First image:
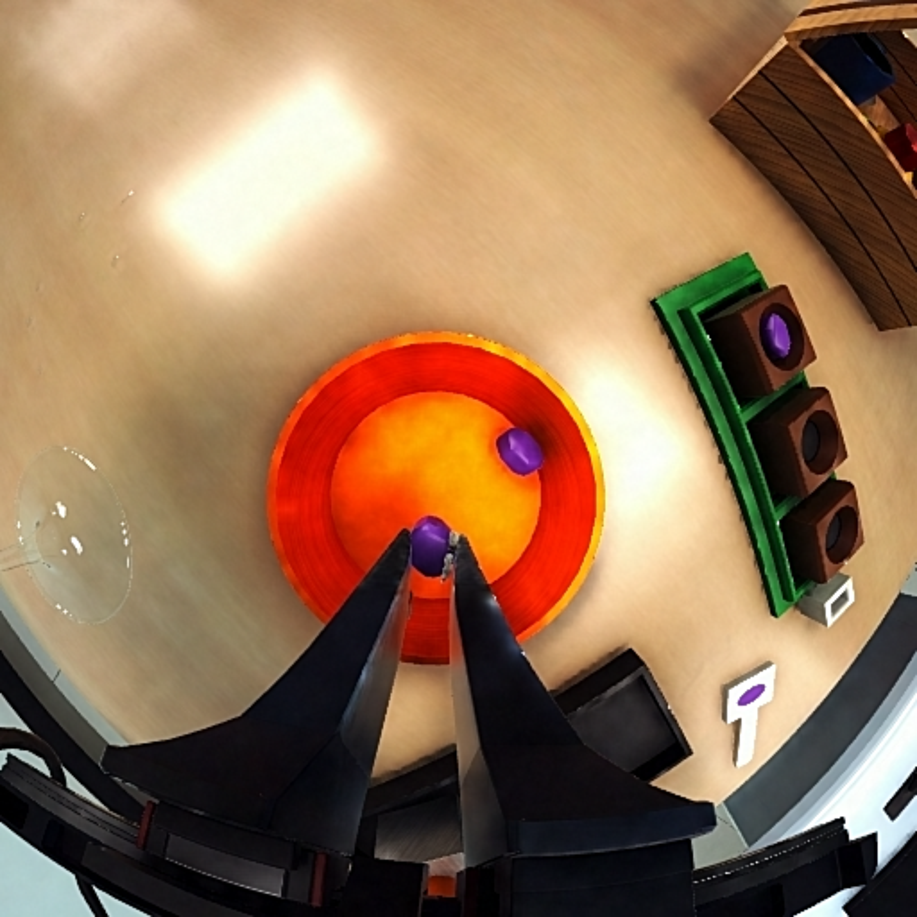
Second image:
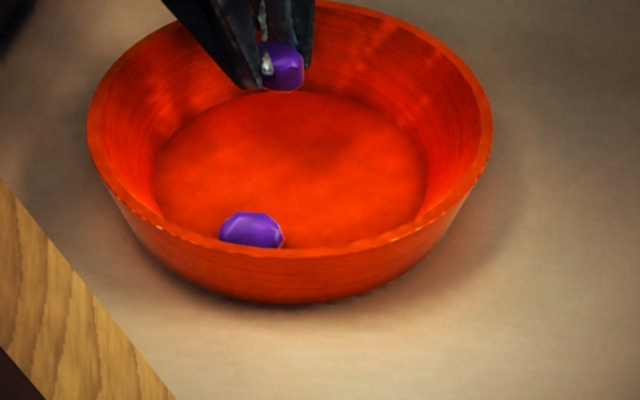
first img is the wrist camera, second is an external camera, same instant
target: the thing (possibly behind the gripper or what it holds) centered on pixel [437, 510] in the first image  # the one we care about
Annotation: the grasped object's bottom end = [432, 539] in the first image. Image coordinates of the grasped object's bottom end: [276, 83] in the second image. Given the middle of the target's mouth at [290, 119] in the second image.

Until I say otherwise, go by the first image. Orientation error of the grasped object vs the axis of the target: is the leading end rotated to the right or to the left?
right
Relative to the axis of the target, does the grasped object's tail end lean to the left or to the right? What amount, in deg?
5° left
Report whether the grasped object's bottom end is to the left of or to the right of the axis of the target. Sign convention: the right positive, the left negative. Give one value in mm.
-1
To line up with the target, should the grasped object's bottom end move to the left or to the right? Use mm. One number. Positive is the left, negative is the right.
-1
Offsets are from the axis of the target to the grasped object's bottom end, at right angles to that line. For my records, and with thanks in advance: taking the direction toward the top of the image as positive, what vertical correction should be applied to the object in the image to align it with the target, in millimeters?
+7 mm
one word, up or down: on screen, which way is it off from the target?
down
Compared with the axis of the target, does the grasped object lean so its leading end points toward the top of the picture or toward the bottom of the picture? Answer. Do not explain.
up
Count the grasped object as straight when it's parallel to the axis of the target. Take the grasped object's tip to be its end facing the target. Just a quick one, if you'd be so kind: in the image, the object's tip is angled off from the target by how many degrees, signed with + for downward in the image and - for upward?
-8°
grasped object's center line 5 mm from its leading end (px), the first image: [431, 547]
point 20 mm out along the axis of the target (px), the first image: [438, 527]
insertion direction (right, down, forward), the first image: [-0.07, -0.08, 0.99]
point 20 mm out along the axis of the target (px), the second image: [290, 52]
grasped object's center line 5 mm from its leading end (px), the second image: [275, 64]
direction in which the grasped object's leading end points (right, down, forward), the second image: [0.03, 0.84, 0.53]
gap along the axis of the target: 6 mm
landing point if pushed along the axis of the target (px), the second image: [276, 103]
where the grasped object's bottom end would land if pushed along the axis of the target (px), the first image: [432, 533]
